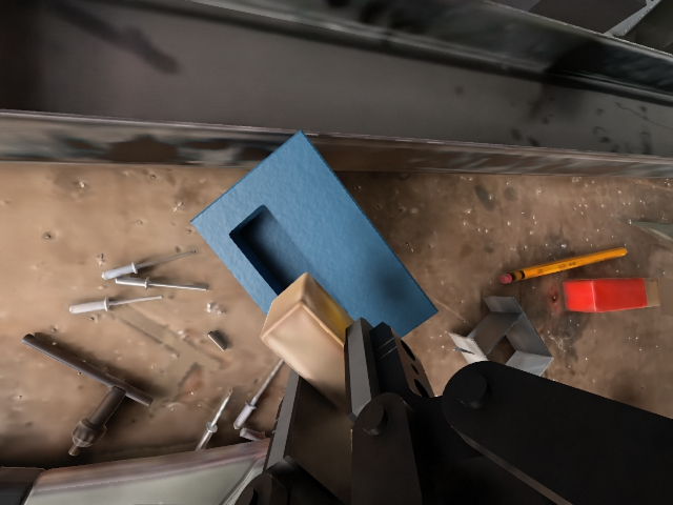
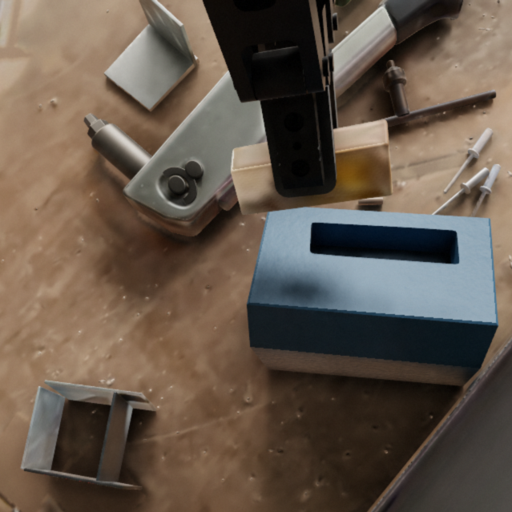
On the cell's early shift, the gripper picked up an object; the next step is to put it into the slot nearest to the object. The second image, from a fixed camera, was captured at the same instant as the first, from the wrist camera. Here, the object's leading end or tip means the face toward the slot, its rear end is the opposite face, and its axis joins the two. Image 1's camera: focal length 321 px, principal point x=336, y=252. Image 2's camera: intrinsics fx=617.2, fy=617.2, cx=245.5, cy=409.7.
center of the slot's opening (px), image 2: x=382, y=242
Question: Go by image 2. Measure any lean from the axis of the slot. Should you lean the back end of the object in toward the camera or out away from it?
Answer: toward
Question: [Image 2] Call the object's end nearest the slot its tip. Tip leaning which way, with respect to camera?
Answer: Toward the camera.
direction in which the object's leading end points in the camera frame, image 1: [-0.02, -0.34, 0.94]
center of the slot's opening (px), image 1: x=290, y=275
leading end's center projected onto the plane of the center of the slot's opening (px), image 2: x=312, y=250
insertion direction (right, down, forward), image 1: [0.04, -0.13, 0.99]
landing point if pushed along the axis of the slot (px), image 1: x=345, y=316
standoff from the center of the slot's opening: 0.028 m
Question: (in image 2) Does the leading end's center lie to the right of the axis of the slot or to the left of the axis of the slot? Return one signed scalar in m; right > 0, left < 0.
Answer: -0.029
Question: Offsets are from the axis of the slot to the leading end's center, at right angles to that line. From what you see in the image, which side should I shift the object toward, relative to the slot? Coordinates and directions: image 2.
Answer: The right
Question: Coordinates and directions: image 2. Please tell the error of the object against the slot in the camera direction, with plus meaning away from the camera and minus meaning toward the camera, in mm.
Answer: -8 mm
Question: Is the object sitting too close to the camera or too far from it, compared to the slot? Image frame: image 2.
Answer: Too close
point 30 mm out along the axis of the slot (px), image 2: x=392, y=181
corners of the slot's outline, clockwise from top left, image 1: x=226, y=233, x=263, y=203, x=352, y=316, x=315, y=343
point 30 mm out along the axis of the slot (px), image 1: x=274, y=293
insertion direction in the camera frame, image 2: [0.06, 0.56, 0.83]
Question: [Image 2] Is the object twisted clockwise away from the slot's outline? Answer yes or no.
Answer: No
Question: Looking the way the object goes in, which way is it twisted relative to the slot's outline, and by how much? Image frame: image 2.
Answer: Counterclockwise, 2°
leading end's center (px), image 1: x=345, y=342
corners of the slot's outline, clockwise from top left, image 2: x=312, y=221, x=458, y=230, x=459, y=264, x=307, y=253
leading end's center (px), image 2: x=314, y=194
